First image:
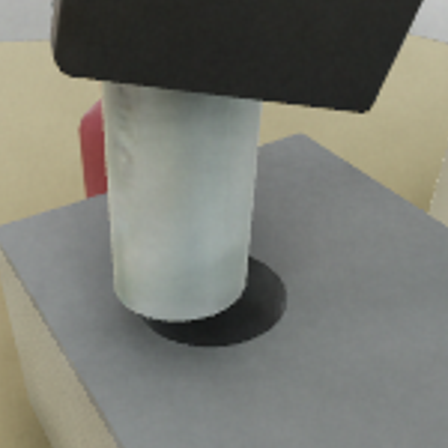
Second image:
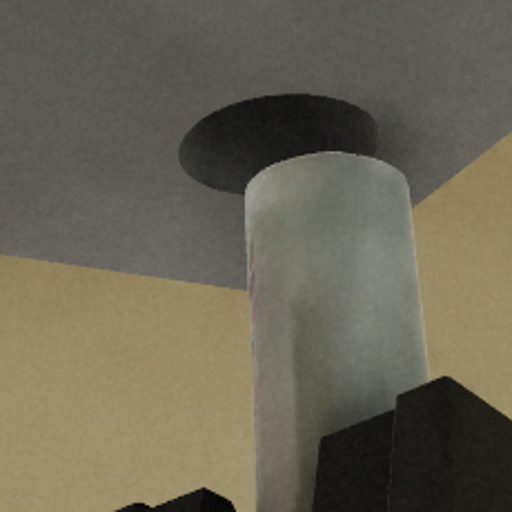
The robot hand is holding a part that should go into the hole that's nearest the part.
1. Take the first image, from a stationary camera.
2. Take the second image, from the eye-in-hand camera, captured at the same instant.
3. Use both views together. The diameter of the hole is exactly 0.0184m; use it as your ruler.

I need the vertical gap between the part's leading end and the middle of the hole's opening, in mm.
2.6 mm
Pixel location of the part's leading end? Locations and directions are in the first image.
[179, 291]
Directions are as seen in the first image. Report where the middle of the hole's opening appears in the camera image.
[209, 294]
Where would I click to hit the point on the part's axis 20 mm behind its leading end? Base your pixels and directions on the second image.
[338, 383]
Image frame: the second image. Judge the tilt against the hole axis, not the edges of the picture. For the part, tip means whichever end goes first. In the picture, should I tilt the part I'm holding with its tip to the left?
Yes
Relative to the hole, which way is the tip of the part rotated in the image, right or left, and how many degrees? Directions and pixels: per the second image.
Right, 3 degrees
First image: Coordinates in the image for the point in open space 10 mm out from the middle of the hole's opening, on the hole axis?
[210, 223]
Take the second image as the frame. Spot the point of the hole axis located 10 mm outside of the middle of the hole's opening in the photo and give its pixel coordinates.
[290, 244]
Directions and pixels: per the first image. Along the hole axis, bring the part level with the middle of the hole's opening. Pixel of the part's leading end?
[179, 308]
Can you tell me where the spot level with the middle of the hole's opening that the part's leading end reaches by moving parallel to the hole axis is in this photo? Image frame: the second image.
[323, 154]
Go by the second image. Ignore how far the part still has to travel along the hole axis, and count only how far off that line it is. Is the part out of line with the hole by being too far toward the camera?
No
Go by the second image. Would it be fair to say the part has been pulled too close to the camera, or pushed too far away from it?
pushed
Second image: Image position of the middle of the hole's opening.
[280, 147]
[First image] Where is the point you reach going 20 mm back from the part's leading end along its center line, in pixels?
[179, 124]
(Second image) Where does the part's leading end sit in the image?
[326, 177]
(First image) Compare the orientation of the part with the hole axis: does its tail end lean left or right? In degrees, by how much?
Right, 1°
